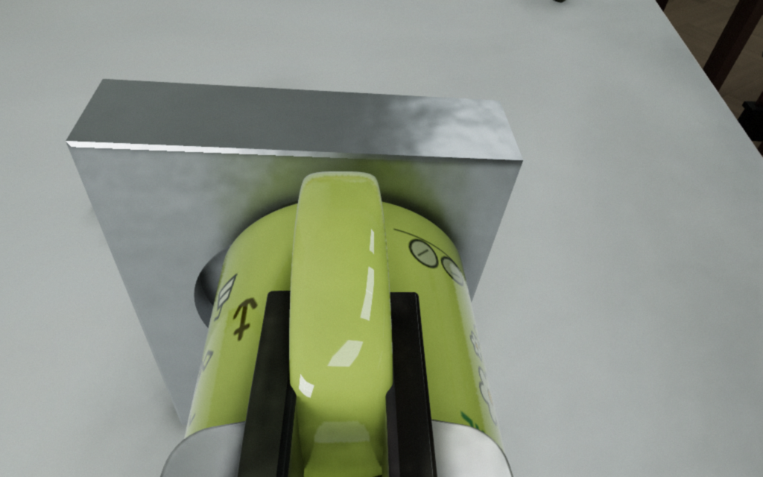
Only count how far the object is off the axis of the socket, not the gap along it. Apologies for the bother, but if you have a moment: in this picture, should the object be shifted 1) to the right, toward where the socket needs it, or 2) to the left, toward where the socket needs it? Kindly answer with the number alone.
2
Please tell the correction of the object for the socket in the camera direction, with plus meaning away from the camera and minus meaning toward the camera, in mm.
+16.4 mm
